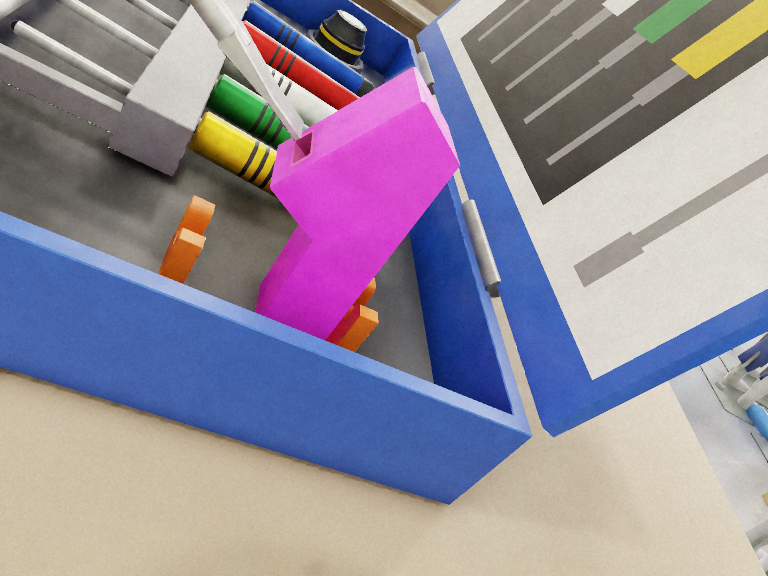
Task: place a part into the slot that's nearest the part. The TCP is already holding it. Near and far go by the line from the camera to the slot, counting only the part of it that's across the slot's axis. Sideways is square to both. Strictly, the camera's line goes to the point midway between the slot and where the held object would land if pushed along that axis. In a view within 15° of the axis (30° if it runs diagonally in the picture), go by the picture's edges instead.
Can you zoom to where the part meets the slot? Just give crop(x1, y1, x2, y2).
crop(200, 60, 360, 220)
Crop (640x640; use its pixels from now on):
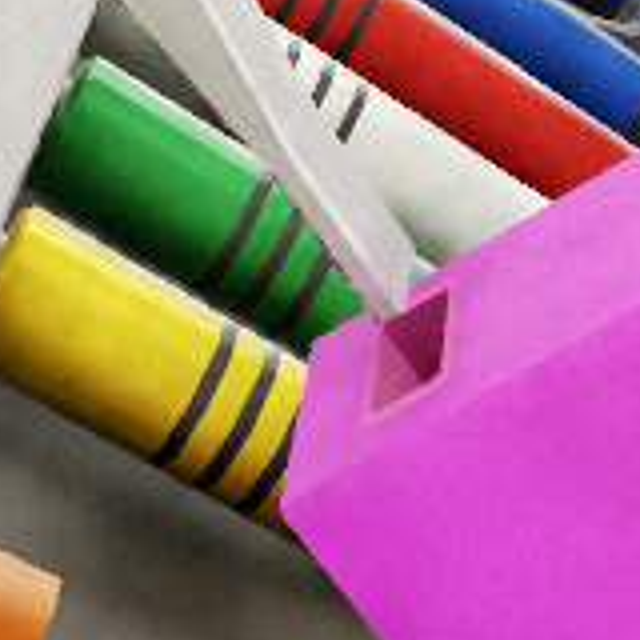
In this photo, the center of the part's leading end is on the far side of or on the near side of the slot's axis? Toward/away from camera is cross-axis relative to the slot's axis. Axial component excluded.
far side
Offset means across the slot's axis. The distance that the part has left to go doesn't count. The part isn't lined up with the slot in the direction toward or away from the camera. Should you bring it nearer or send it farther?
Nearer
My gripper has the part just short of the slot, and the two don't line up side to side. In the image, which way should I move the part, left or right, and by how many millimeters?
Left, 1.5 mm
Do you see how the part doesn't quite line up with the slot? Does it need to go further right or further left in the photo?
It needs to go further left.
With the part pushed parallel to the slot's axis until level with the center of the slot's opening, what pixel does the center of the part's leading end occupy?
[423, 322]
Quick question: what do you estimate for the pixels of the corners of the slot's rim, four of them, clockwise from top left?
[382, 324], [449, 286], [440, 375], [369, 416]
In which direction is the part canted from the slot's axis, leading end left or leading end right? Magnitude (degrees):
0°
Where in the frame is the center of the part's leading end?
[399, 290]
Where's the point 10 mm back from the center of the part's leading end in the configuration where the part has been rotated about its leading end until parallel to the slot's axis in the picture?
[297, 146]
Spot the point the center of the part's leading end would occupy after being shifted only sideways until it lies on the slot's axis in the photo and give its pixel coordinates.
[386, 316]
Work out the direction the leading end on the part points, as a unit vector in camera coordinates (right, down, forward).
[0.50, 0.67, 0.56]
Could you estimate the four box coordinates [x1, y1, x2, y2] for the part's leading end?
[379, 250, 418, 331]
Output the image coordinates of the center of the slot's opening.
[410, 349]
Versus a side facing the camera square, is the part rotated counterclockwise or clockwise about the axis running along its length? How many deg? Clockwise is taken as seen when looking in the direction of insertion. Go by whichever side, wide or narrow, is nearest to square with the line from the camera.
clockwise, 17°
